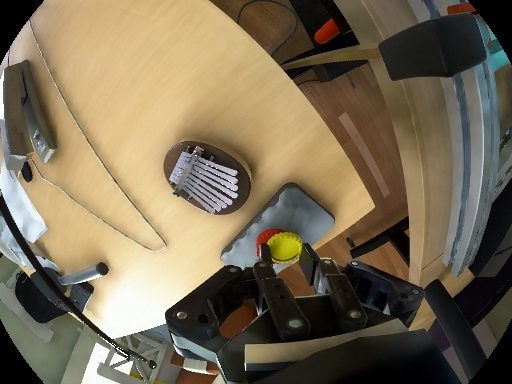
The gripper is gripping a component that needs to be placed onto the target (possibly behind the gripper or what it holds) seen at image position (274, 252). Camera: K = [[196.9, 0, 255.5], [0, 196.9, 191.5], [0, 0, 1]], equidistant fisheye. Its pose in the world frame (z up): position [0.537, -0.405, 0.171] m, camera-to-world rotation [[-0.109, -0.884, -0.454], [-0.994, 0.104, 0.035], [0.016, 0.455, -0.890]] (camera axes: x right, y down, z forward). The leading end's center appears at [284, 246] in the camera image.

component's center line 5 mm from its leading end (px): [284, 250]
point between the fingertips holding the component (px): [283, 252]
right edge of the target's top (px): [292, 249]
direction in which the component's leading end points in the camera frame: [-0.02, -0.45, 0.89]
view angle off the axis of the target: 45.2°
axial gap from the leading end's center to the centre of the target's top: 0.3 mm
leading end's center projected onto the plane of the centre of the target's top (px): [284, 245]

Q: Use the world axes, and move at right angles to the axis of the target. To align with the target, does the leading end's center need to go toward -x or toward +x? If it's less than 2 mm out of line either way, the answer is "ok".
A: -x

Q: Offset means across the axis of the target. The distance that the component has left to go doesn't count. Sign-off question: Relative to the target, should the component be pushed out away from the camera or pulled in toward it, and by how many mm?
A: Out away from the camera, 6.4 mm

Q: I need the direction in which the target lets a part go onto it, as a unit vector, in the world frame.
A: [0.00, 0.00, -1.00]

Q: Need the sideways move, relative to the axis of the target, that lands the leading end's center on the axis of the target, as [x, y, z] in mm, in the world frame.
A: [-7.1, 8.3, 0.0]
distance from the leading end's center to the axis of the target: 10.9 mm
